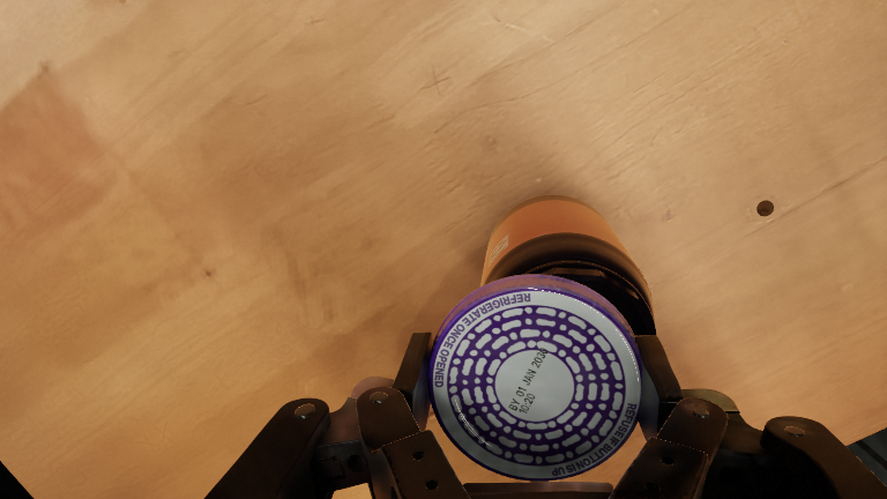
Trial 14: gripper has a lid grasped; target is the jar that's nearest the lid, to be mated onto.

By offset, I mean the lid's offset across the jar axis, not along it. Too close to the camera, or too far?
Too close.
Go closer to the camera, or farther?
Farther.
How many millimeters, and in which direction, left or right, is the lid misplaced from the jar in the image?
13.3 mm, left
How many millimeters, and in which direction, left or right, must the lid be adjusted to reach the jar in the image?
13.3 mm, right
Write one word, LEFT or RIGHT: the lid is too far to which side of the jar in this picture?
LEFT
